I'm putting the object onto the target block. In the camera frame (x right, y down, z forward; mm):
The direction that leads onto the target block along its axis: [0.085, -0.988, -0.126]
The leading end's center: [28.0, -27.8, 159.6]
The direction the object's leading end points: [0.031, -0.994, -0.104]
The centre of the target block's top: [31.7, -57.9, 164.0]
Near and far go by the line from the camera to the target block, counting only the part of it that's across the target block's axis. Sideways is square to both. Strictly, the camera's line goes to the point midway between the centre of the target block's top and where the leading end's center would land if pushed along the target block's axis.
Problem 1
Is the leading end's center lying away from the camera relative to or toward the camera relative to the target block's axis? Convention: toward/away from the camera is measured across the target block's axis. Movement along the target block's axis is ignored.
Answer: Toward
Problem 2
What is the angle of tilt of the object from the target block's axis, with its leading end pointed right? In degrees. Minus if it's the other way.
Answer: -3
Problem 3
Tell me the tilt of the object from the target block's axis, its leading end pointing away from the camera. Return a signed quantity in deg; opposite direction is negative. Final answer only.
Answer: 1
